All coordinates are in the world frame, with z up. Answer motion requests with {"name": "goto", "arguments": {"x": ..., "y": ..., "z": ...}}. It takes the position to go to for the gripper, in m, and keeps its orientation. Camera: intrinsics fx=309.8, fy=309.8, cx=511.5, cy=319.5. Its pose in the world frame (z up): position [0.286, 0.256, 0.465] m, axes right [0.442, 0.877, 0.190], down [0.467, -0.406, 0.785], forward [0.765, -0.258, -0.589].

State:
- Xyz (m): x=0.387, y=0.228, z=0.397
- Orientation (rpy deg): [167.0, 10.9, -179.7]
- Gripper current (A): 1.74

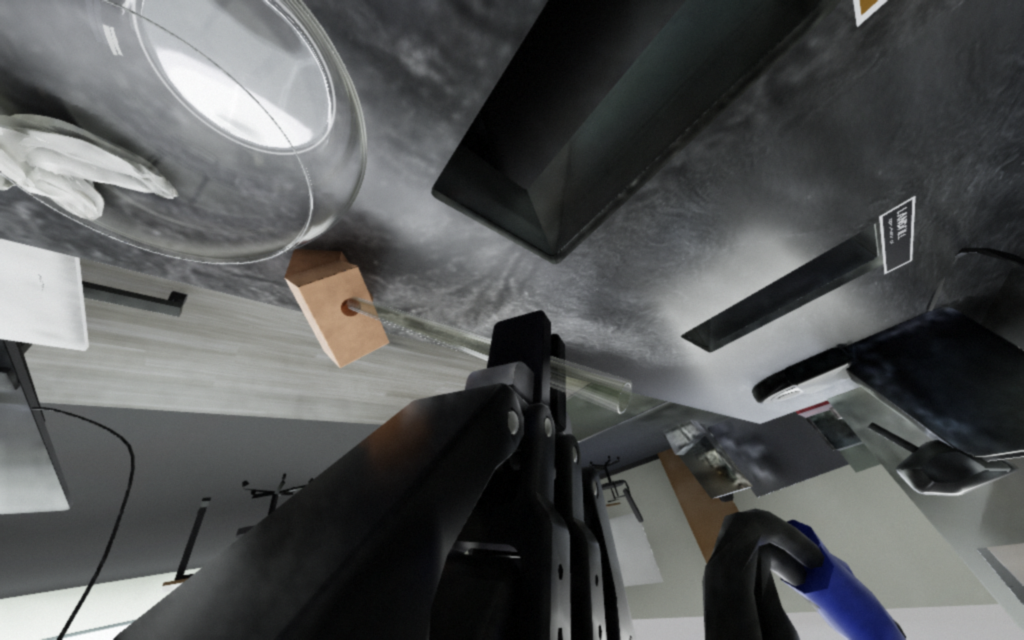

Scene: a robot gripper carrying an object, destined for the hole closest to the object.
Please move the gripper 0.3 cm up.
{"name": "goto", "arguments": {"x": 0.387, "y": 0.228, "z": 0.400}}

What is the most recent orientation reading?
[167.0, 10.9, -179.7]
